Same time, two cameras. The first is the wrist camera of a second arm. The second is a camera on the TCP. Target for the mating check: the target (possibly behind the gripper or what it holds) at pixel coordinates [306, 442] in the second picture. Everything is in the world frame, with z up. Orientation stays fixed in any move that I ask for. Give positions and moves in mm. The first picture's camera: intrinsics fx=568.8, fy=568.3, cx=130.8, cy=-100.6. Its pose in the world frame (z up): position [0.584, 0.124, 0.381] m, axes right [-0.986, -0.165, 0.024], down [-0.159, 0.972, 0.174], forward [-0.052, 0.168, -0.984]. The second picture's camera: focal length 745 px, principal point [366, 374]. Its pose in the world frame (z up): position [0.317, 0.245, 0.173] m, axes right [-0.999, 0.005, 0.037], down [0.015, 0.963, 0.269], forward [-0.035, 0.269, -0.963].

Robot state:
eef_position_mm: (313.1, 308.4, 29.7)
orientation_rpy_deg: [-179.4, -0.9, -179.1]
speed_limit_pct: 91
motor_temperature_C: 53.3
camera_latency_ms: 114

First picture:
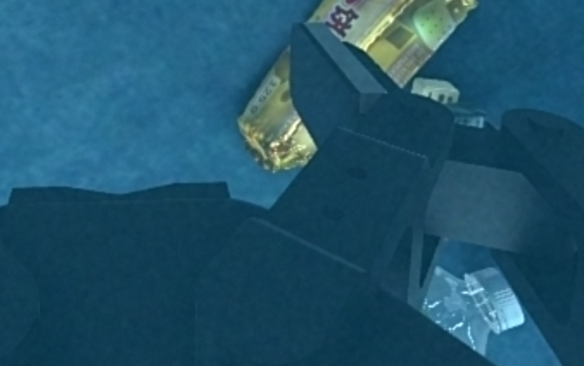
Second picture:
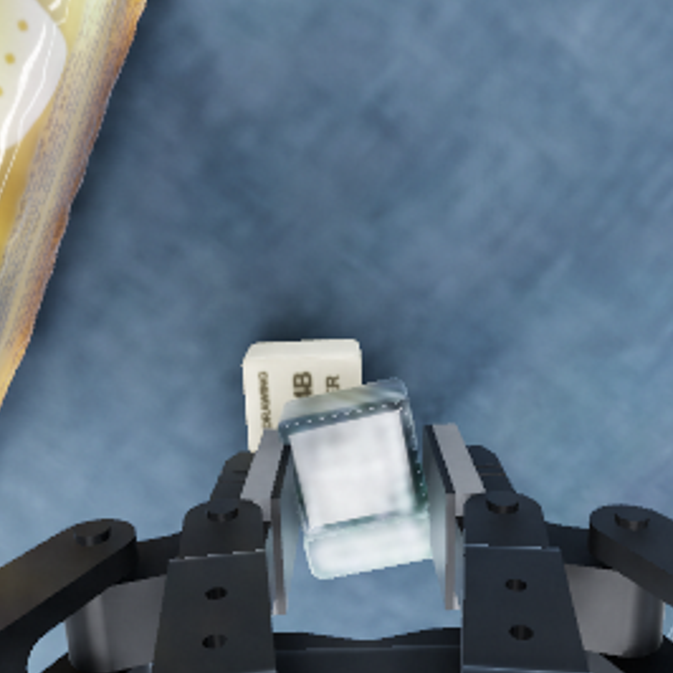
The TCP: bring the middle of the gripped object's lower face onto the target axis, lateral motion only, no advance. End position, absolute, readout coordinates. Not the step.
(324.8, 304.6, 29.7)
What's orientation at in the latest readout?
[-179.4, -0.9, -179.1]
